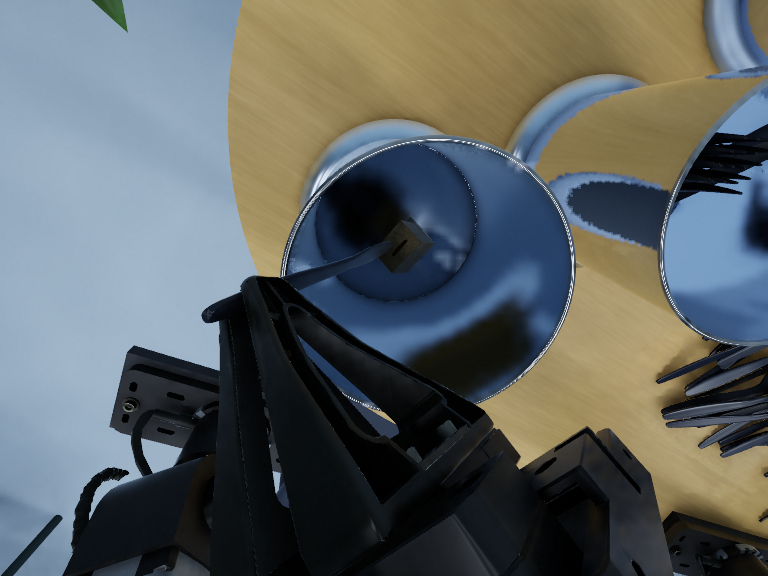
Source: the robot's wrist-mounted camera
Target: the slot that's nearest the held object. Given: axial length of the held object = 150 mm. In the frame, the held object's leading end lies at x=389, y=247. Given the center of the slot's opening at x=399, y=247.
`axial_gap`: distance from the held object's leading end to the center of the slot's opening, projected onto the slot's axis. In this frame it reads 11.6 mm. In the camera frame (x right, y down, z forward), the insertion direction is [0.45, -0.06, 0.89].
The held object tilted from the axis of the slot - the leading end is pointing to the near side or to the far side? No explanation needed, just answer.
far side
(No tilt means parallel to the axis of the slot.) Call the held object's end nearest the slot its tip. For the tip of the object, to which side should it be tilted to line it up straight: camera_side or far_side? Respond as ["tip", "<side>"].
["tip", "camera_side"]
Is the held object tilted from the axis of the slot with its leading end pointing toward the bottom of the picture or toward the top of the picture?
up
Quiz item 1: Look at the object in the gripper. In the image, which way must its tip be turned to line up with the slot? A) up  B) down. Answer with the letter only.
B
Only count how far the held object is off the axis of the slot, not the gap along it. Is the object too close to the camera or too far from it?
Too far
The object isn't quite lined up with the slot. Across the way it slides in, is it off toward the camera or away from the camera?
away
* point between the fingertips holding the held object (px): x=250, y=296
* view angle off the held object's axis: 20°
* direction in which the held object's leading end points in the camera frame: [0.33, -0.21, 0.92]
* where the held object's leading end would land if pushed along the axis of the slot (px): x=397, y=248
